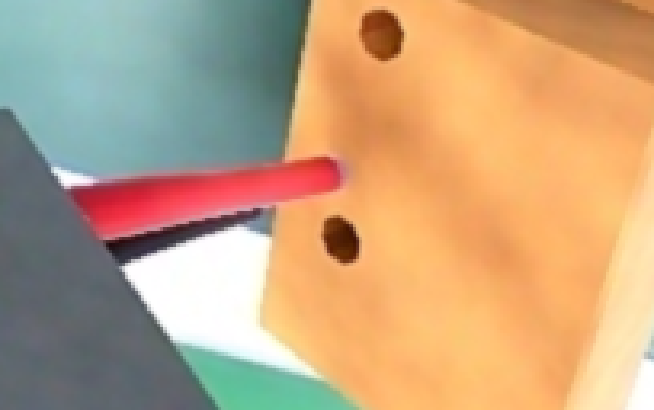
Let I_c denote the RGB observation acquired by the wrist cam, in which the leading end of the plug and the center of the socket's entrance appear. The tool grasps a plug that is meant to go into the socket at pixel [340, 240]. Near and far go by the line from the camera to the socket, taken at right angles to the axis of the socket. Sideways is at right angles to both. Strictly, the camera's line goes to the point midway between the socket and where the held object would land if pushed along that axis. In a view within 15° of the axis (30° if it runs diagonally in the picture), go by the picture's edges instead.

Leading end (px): (341, 171)

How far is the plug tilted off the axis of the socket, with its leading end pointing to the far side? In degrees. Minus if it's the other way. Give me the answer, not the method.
4

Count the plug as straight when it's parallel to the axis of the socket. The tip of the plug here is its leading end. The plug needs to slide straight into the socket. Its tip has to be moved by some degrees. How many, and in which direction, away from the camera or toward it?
4 degrees, toward the camera.
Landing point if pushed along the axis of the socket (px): (348, 168)
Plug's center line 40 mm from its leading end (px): (113, 223)

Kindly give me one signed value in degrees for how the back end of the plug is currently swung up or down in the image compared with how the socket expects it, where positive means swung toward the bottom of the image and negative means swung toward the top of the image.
-7°

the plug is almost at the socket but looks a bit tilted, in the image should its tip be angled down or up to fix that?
its tip should be angled up.
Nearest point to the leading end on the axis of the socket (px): (333, 243)

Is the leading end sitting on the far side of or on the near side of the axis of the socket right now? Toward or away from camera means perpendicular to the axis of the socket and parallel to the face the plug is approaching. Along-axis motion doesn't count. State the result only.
Near side
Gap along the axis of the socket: 1.6 mm
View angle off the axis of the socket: 47 degrees
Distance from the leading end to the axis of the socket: 11.6 mm
